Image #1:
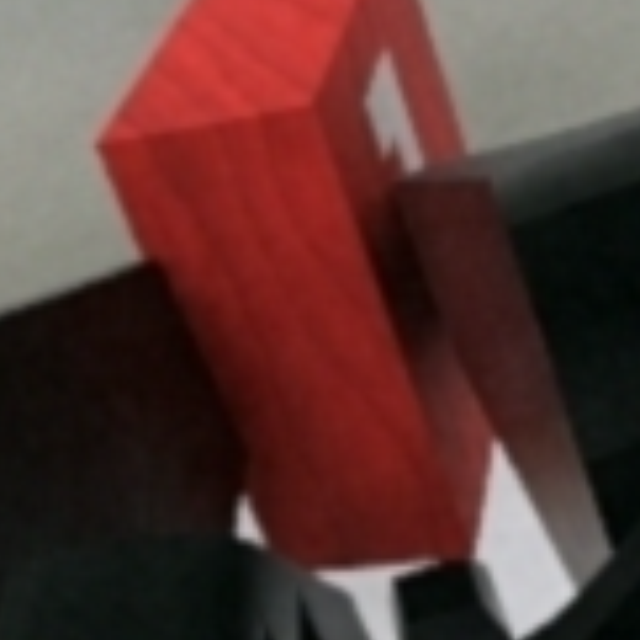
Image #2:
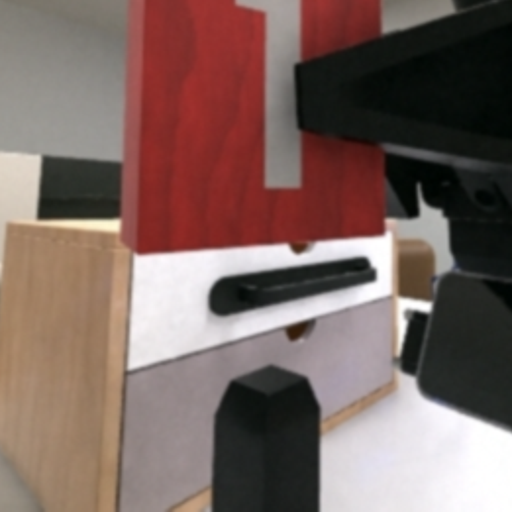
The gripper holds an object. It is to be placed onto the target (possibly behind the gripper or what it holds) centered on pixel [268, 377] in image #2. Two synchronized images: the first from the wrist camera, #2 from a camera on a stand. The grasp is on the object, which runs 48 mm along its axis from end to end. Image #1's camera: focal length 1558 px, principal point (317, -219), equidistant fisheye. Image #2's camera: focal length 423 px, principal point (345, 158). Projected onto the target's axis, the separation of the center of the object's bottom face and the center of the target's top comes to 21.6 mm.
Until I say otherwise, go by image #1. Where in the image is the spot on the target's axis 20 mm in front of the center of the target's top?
(386, 455)
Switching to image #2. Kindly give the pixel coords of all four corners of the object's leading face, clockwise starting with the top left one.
(119, 242), (330, 229), (386, 236), (136, 256)
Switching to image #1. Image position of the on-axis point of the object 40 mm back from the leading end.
(286, 94)
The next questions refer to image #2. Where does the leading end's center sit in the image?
(259, 239)
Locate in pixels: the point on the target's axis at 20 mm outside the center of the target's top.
(271, 250)
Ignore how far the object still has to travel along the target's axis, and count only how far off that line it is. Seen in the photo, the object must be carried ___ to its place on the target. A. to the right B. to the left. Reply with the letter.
A
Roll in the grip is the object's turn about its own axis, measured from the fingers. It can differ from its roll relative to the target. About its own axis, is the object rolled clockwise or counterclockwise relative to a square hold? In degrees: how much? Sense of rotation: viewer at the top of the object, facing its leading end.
Clockwise, 14°
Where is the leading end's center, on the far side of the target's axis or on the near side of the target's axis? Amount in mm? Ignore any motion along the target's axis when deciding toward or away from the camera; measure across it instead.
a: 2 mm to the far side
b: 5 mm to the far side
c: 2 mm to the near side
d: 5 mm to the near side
a
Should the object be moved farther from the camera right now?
No
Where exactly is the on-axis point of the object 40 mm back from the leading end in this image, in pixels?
(260, 11)
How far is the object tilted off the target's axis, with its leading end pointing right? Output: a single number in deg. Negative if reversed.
1
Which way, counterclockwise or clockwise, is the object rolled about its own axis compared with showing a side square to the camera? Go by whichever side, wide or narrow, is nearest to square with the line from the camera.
Counterclockwise
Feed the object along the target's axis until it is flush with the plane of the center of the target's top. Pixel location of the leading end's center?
(255, 373)
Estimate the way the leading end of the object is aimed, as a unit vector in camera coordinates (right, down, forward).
[0.01, 1.00, -0.09]
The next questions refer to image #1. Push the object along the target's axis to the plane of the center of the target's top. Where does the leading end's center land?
(461, 578)
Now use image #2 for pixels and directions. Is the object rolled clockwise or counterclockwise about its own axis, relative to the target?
Clockwise
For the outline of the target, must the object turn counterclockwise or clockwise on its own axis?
Counterclockwise
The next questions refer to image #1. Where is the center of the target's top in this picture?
(436, 587)
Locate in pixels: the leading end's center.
(408, 434)
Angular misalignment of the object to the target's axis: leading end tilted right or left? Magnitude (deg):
0°
